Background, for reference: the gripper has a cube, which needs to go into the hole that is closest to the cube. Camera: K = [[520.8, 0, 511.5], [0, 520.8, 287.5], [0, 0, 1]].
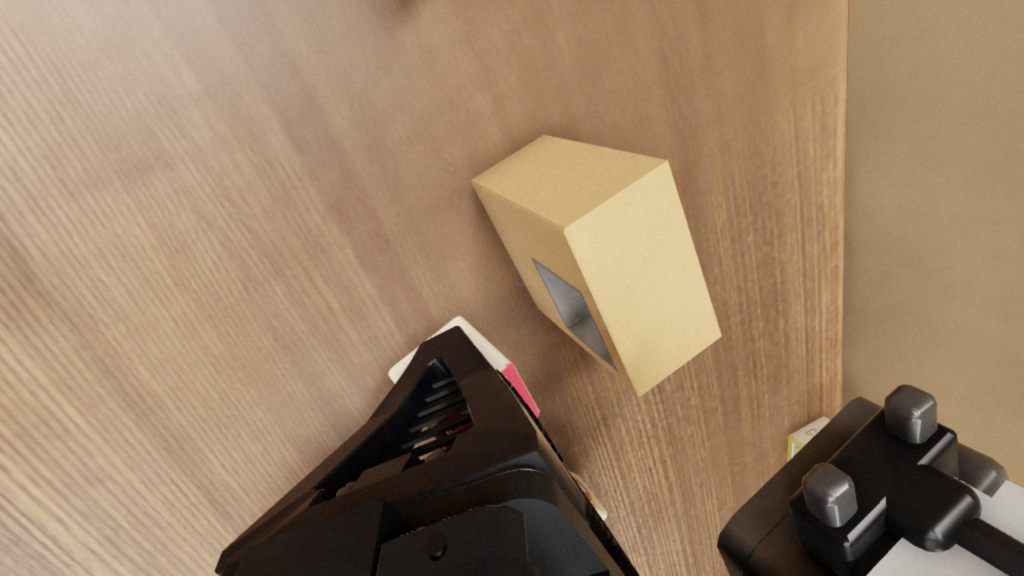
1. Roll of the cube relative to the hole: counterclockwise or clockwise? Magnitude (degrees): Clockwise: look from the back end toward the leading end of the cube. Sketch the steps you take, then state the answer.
Across its leading end, its midline runs from [476, 340] to [528, 389]
Matched to the hole, that would run from [480, 346] to [524, 383]
So it's rolled about 12° clockwise
Answer: 12° clockwise
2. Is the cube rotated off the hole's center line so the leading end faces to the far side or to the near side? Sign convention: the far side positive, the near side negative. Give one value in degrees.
5
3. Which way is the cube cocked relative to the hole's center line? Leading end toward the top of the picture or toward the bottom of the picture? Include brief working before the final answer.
Leading end at [500, 363]
10 mm back along its center line: [477, 383]
If it were straight, that would be at [475, 381]
The difference has a component of 2.9 px toward the bottom of the picture
At about 3.12 px/mm, that's 2.9 / 3.12 = 0.9 mm
Its back end leans asin(0.9 / 10) = 5° that way, so its leading end points toward the top of the picture
Answer: up
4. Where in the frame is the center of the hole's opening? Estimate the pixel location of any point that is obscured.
[573, 312]
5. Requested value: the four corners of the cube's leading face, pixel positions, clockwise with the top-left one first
[459, 313], [512, 361], [541, 414], [491, 364]
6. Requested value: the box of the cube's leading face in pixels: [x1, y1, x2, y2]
[459, 313, 541, 414]
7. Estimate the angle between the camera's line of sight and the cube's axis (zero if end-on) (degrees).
82
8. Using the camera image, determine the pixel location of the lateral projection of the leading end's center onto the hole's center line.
[500, 362]
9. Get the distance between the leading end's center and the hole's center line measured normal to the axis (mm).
0.2
